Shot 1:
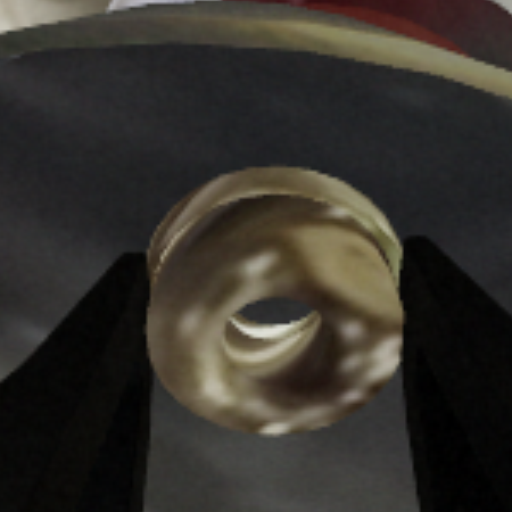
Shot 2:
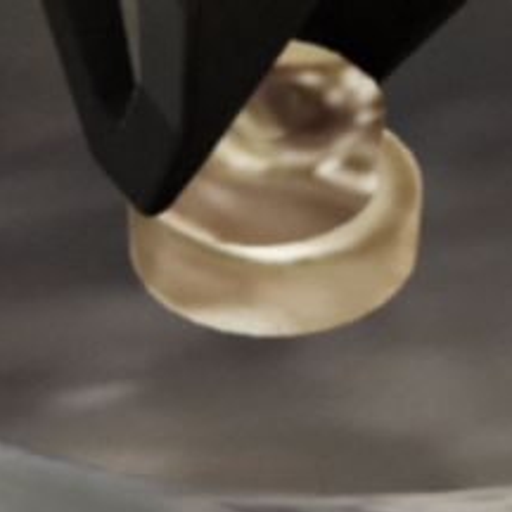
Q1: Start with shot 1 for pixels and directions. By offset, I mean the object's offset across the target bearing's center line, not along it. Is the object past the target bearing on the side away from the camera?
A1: No
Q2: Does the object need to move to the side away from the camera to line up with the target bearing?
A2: Yes
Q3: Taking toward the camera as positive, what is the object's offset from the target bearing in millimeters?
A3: 4 mm
